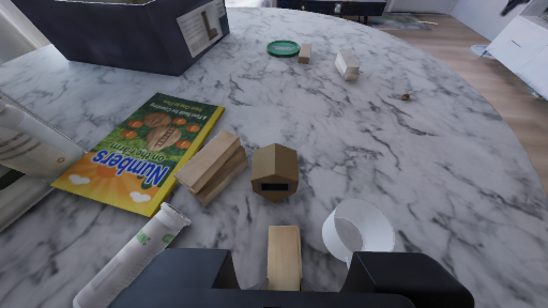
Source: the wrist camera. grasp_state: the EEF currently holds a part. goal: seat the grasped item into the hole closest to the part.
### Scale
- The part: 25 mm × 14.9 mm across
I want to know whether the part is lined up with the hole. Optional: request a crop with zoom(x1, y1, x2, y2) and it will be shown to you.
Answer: zoom(230, 138, 400, 308)
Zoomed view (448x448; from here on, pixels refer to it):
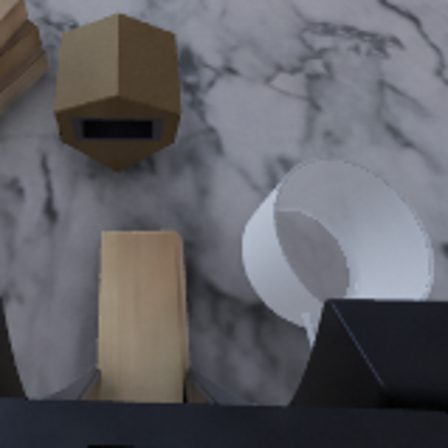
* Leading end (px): (142,234)
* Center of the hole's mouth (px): (117,129)
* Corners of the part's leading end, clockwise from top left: (100,231), (176,229), (182,236), (113,238)
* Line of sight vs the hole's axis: 65°
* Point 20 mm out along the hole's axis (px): (117,185)
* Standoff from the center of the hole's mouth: 32.3 mm
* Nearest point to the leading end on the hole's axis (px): (116,224)
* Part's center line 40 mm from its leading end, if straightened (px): (145,384)
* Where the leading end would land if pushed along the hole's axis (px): (141,144)
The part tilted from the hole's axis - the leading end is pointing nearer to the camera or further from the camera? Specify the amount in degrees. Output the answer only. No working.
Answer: Nearer, 4°
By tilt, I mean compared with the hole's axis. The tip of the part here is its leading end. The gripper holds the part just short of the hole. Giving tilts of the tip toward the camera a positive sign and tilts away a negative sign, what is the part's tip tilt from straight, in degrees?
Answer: +4°
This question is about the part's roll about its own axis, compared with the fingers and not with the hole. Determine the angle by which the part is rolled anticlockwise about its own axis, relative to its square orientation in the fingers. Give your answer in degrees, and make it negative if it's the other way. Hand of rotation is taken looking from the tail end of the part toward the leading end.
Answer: 13
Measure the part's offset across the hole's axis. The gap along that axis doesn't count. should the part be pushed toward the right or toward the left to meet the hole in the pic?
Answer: toward the left
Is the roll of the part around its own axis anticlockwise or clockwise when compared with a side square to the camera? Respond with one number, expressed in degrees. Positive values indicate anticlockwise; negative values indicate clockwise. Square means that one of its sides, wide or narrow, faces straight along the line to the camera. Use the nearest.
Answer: 12
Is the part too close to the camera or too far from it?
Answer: Too far
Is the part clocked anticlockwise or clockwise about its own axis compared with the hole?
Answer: Anticlockwise
